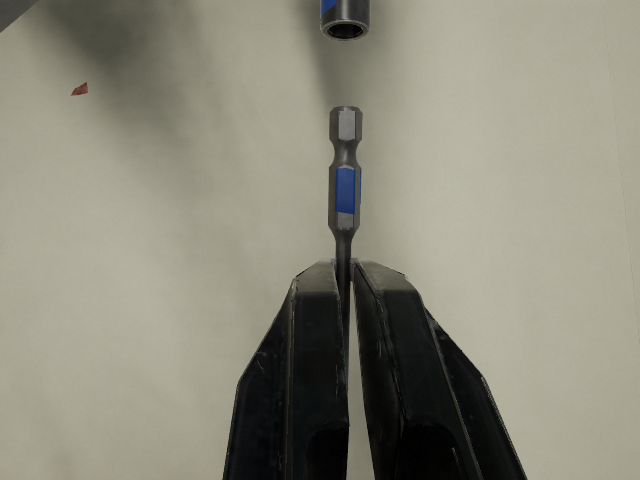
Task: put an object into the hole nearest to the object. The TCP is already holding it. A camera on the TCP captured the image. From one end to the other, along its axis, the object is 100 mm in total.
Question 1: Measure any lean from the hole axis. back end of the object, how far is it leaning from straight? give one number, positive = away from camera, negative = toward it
+8°

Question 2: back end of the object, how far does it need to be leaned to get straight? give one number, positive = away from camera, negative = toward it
-8°

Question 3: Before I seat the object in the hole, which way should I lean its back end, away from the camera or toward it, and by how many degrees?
Toward the camera, by 8 degrees.

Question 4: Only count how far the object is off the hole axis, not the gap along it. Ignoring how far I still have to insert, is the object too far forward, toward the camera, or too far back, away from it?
It's too far back.

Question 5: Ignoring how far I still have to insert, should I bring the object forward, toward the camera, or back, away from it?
I should bring it forward.
